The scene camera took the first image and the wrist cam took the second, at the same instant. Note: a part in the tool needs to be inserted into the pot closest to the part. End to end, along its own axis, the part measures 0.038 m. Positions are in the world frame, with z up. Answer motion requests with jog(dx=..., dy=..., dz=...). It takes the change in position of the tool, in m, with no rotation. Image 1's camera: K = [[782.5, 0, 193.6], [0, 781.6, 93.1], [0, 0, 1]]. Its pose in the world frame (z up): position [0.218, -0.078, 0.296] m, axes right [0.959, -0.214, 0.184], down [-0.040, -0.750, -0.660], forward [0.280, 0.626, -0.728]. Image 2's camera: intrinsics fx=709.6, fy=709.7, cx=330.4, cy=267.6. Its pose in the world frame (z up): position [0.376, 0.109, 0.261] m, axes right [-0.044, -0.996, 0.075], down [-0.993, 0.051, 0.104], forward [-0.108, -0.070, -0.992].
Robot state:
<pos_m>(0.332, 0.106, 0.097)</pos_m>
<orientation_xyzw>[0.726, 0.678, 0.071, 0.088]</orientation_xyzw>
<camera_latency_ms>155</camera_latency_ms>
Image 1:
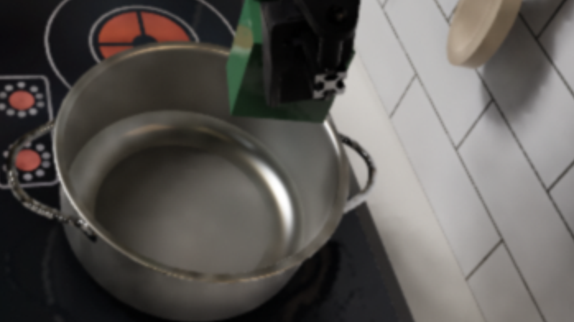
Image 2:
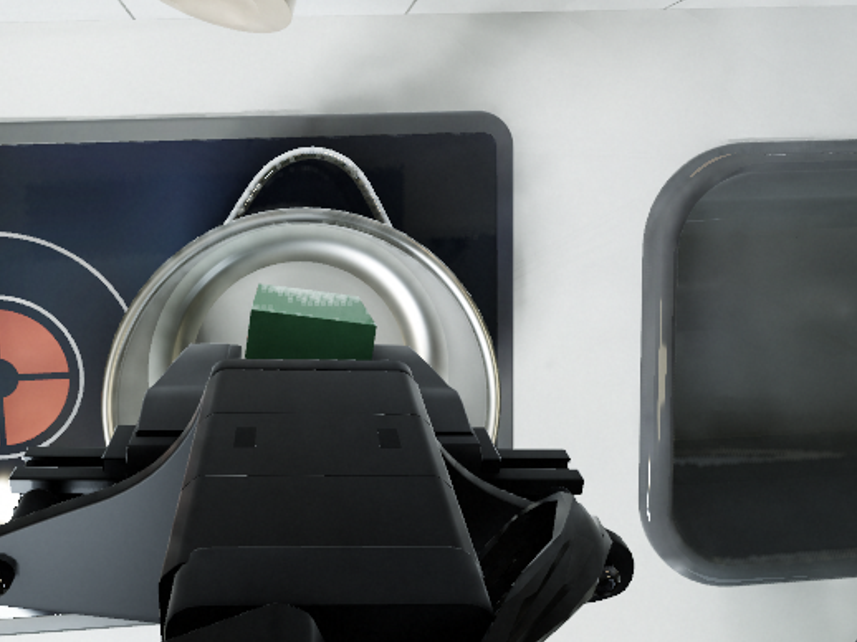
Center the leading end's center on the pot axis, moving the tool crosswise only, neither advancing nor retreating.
jog(dx=-0.023, dy=-0.002, dz=0.000)

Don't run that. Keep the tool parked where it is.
jog(dx=0.000, dy=0.000, dz=0.000)
